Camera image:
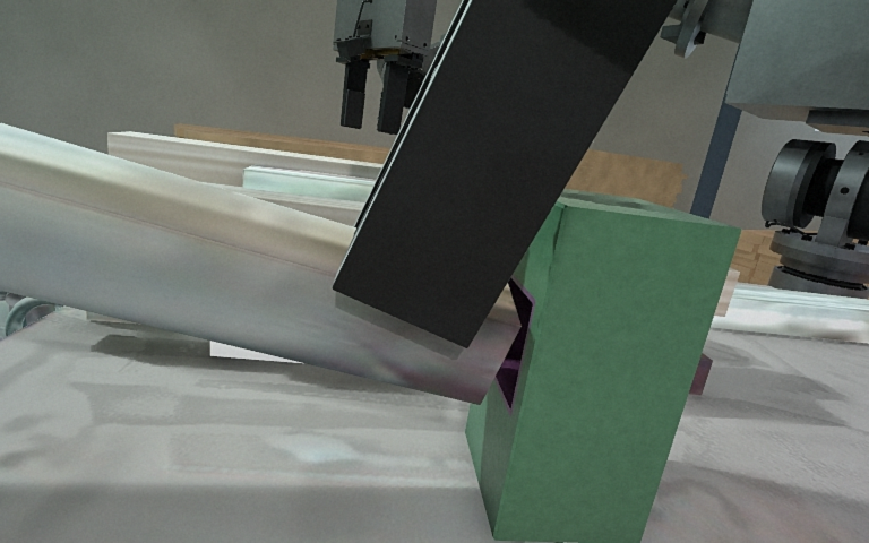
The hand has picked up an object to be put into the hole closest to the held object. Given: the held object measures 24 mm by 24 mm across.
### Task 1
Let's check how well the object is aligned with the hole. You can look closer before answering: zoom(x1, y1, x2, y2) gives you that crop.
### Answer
zoom(140, 83, 600, 543)
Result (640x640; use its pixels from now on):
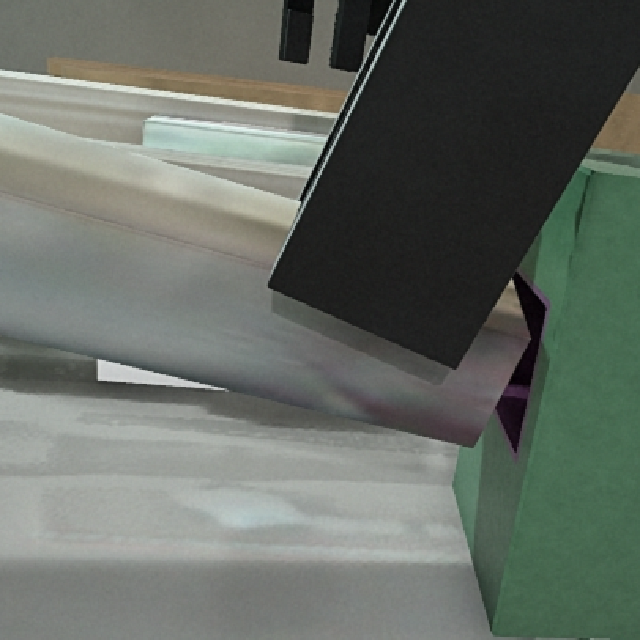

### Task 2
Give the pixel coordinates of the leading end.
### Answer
x=491, y=351

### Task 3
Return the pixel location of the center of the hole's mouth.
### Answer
x=510, y=349

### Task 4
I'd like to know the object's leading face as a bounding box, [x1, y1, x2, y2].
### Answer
[461, 262, 532, 449]

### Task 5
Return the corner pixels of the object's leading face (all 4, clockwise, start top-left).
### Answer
x=507, y=262, x=532, y=338, x=474, y=449, x=461, y=362

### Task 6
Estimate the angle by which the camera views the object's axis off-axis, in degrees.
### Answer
71°

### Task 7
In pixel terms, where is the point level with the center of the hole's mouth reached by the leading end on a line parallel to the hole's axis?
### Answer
x=516, y=354

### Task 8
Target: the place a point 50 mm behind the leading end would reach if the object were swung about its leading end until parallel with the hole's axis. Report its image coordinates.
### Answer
x=198, y=325

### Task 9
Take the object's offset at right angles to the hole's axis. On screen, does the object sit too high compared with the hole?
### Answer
No

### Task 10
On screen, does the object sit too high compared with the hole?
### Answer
No

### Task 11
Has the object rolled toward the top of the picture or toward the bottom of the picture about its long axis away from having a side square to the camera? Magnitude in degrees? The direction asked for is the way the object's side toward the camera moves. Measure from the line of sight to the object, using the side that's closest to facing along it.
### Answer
down, 33°

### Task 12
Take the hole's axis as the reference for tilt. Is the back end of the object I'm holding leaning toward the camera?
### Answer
Yes.

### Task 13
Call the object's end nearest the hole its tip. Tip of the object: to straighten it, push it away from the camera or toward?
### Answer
Toward

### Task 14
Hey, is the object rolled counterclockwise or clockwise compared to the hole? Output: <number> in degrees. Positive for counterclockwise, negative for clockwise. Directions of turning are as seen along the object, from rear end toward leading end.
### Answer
-13

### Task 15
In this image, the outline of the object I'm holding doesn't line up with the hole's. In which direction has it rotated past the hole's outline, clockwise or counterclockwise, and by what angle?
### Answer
Clockwise, 13°.

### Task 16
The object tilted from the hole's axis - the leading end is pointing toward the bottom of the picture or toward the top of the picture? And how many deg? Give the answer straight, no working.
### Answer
down, 9°

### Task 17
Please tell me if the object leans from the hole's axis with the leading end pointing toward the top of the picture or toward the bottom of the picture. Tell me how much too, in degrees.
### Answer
down, 9°

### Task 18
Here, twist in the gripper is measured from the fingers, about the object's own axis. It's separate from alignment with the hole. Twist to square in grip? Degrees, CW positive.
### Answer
-11°

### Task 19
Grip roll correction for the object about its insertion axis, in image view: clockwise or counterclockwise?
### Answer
counterclockwise
